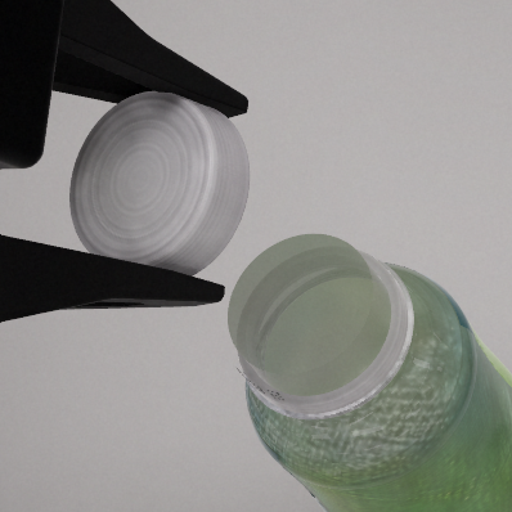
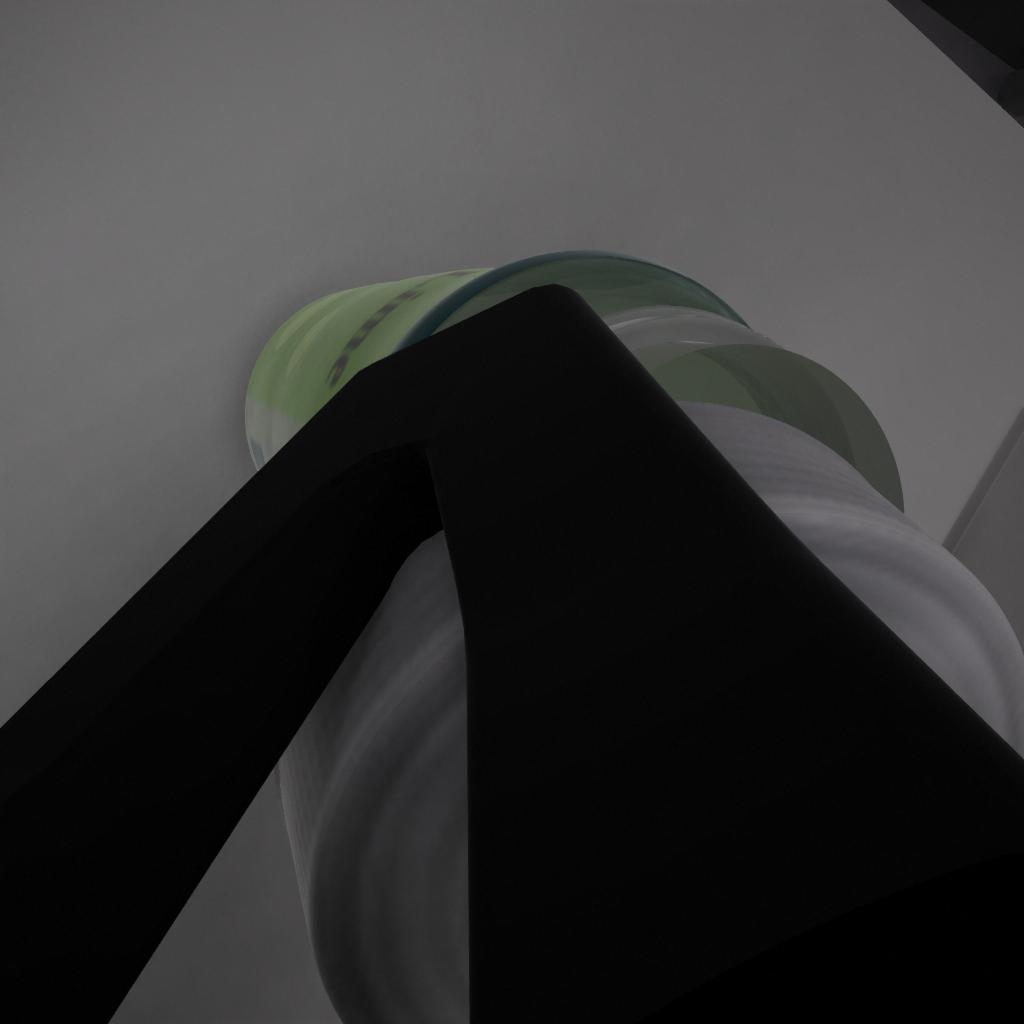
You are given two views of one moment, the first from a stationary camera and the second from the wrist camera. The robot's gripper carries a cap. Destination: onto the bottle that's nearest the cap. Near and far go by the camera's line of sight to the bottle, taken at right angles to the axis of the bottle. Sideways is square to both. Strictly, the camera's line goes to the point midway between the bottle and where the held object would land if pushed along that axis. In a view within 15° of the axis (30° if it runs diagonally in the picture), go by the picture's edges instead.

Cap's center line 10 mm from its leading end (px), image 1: (147, 181)
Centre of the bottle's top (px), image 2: (736, 541)
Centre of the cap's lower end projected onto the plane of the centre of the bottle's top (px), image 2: (483, 610)
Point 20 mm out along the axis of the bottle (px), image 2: (868, 586)
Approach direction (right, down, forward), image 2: [-0.30, -0.14, 0.95]
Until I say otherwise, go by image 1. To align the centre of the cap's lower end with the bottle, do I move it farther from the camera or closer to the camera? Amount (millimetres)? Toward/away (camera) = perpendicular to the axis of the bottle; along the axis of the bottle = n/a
Closer, 23 mm
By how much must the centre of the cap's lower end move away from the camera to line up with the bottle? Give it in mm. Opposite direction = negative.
-23
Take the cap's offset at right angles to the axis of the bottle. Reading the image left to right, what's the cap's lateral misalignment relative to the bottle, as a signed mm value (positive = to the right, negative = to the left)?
-5 mm
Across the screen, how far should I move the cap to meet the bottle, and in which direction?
5 mm to the right
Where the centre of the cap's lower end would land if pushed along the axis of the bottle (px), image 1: (227, 253)
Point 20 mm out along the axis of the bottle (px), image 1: (265, 262)
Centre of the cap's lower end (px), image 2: (614, 715)
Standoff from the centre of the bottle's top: 29 mm
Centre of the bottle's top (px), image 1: (299, 303)
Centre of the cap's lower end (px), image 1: (175, 193)
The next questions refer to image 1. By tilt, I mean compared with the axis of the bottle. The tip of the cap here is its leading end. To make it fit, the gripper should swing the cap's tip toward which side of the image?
Left
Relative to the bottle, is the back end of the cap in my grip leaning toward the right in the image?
No
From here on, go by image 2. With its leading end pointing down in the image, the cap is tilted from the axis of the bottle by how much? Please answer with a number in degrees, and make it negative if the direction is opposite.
-16
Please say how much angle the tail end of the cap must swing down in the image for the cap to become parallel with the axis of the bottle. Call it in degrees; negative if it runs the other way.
-16
